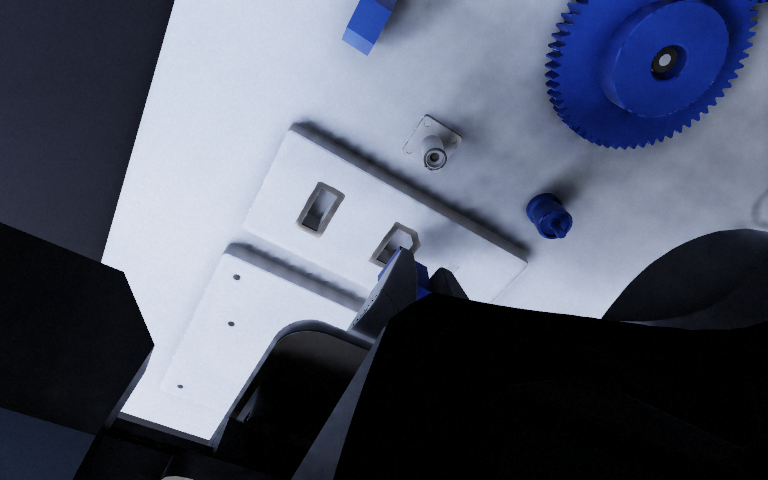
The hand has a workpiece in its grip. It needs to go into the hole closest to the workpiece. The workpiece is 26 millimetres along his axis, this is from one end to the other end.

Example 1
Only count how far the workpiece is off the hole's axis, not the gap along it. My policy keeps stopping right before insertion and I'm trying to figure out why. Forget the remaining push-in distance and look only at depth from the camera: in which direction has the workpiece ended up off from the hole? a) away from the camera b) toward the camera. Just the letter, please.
b
